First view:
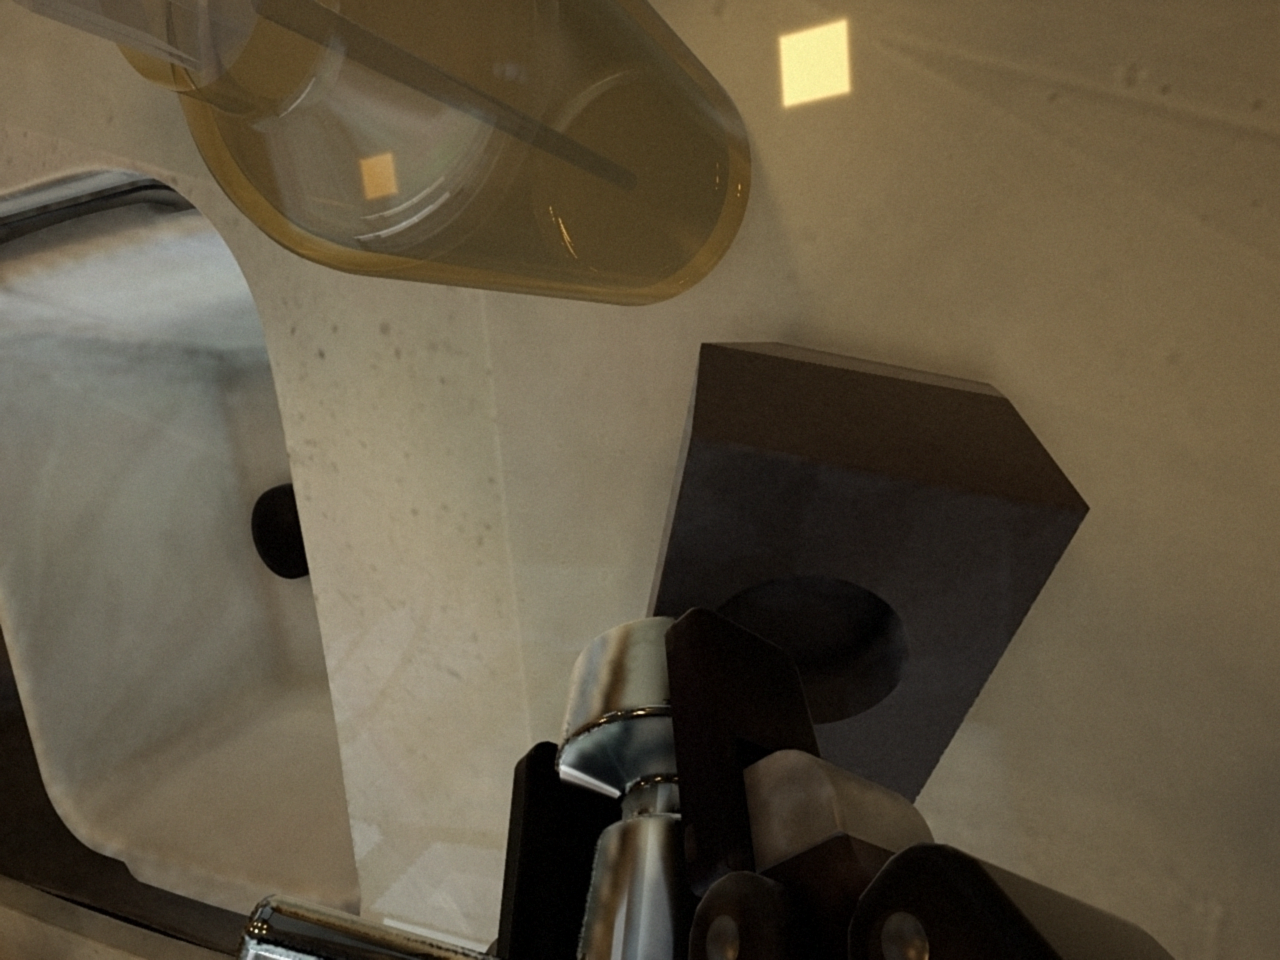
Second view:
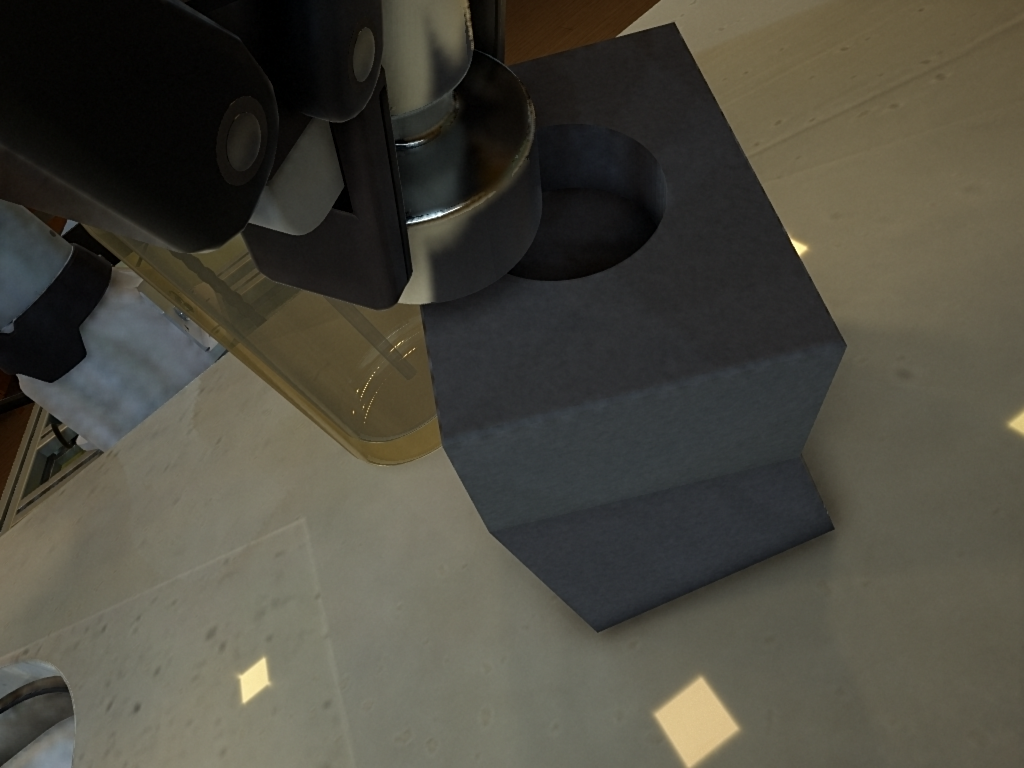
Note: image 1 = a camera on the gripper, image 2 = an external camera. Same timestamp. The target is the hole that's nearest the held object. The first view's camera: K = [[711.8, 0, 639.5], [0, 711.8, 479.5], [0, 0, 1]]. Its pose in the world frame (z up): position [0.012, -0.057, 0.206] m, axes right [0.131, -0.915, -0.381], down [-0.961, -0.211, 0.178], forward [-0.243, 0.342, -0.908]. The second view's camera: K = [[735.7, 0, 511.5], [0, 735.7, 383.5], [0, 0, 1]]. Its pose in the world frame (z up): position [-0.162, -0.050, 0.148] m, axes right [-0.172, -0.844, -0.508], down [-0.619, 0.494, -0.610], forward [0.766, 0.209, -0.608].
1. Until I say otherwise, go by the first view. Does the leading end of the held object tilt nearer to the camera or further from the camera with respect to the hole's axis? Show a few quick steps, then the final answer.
If it were straight, the held object would be seen about 48° from end-on
It's seen about 51° from end-on
Its back end leans 51 - 48 = 3° further from the camera, so its leading end points nearer to the camera
So: nearer
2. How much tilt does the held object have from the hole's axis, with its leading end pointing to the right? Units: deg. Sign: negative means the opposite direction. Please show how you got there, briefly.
Leading end at (674, 685)
30 mm back along its center line: (668, 860)
If it were straight, that would be at (659, 853)
The difference has a component of 8.5 px to the right
At about 7.2 px/mm, that's 8.5 / 7.2 = 1.2 mm
Its back end leans asin(1.2 / 30) = 2° that way, so its leading end points to the left
So: -2
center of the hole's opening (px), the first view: (802, 655)
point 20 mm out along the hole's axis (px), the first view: (812, 750)
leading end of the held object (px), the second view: (432, 215)
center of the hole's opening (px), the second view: (560, 196)
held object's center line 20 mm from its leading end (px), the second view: (405, 119)
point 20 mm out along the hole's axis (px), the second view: (547, 102)
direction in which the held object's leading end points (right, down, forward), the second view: [0.09, 0.47, 0.88]
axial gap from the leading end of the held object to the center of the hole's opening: 8.0 mm
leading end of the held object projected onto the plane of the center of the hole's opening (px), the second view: (443, 248)
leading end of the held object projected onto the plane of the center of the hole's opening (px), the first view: (677, 652)
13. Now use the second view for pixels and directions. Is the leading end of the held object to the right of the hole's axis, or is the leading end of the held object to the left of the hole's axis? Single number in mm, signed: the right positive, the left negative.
-21.7
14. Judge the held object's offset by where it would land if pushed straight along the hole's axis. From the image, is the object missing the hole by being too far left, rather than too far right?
Yes
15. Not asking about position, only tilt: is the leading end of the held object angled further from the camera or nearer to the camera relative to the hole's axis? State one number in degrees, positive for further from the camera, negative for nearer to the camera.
3
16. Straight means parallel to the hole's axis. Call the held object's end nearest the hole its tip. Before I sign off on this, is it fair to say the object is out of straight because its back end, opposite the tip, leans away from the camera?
No
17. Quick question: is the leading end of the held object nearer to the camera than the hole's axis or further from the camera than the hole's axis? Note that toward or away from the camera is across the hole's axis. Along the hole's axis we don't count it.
nearer
